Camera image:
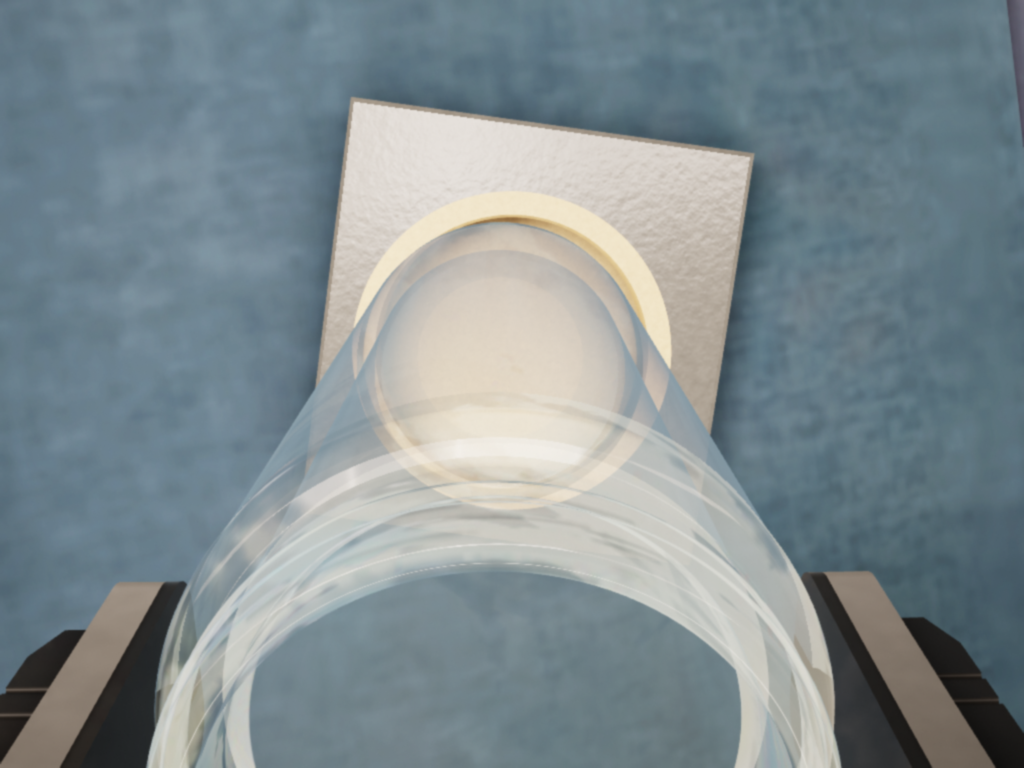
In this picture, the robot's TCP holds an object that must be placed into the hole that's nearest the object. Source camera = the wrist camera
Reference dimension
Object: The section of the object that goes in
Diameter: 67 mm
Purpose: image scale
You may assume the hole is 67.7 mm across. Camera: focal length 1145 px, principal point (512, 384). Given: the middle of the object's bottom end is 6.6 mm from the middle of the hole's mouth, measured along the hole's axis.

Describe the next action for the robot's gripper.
Tilt the object's rear end 8.5° up in the image, pivoting on its leading end. Shift the object 3 mm right and 1 mm up in the image. Then slide it straight in.
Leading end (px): (500, 358)
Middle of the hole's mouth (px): (511, 352)
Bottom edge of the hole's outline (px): (511, 487)
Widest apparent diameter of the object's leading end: 273 px
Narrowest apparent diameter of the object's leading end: 264 px
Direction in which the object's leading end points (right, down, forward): [-0.01, -0.24, 0.97]
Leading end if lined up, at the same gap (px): (511, 354)
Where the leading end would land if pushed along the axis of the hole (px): (500, 356)
